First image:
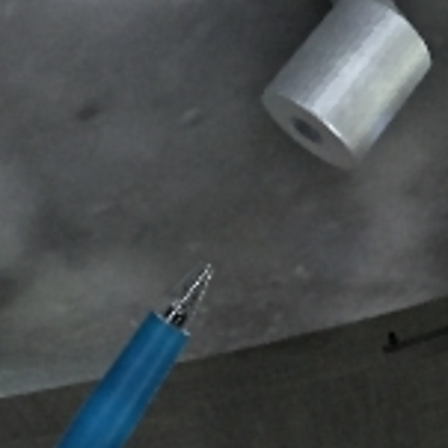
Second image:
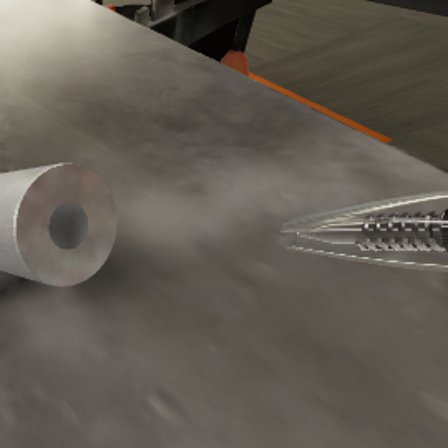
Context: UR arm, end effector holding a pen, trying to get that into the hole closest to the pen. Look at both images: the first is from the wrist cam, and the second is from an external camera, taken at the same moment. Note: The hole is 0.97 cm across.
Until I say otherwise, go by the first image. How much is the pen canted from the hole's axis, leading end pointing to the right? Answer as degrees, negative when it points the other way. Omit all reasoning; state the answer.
-6

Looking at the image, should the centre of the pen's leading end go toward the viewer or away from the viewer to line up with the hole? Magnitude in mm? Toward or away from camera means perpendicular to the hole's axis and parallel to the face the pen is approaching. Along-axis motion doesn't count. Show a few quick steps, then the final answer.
The first image: leading end at x=209, y=264, hole at x=307, y=131
The second image: leading end at x=289, y=233, hole at x=68, y=226
Let g be the gap along the axis, d the offset away from the first image's camera, and s the offset to the right in the first image
s ≈ 1.6 mm
In the first image it looks 34.4 mm out along the axis: 0.96 g + 0.27 d = 34.4
In the second image it looks 24.3 mm out along the axis: 0.64 g + 0.72 d + 0.27 s = 24.3
Solving: g = 35.3 mm, d = 1.7 mm
So: toward, 1.7 mm

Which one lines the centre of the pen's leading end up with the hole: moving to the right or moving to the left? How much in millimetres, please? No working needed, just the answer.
left, 1.6 mm
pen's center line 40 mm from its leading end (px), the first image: x=105, y=421
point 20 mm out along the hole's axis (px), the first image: x=249, y=203
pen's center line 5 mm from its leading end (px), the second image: x=349, y=232
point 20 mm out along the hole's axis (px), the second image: x=157, y=231
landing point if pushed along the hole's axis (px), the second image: x=78, y=223
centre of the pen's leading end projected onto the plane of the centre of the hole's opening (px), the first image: x=311, y=137

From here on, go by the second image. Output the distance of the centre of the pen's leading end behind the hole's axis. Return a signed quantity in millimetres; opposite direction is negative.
2.3

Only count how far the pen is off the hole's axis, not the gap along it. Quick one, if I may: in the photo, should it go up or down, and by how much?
Down, 0.8 mm

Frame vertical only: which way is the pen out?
Toward the top
